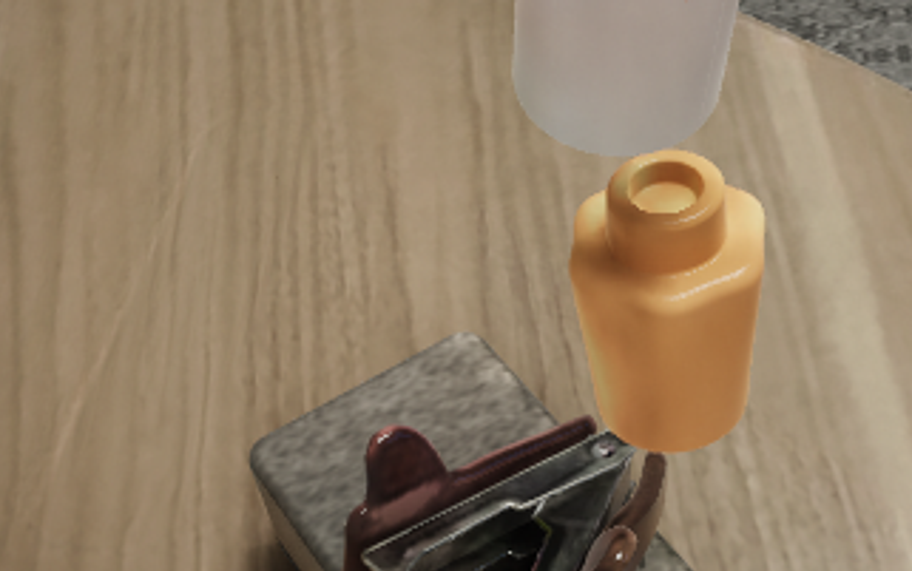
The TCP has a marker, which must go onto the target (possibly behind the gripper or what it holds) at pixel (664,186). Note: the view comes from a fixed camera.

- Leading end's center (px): [616, 77]
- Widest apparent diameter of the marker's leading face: 208 px
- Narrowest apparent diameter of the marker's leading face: 157 px
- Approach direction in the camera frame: [0.12, 0.57, 0.81]
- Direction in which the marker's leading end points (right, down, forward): [-0.01, 0.44, 0.90]
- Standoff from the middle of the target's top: 12.5 mm
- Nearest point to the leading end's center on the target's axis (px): [661, 71]
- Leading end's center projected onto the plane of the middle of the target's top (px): [623, 191]
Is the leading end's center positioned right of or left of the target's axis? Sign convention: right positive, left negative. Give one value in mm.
-3.8
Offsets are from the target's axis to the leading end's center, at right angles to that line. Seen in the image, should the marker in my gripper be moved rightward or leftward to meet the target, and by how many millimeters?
Rightward, 3.8 mm
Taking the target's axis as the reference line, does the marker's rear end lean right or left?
Right
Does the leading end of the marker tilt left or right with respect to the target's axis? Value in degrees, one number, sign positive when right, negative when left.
-7.7
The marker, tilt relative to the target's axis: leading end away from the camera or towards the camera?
Away
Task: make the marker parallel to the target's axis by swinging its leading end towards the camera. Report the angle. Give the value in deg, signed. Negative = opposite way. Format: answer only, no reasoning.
8.7
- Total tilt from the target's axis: 11.6°
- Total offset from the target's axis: 3.8 mm
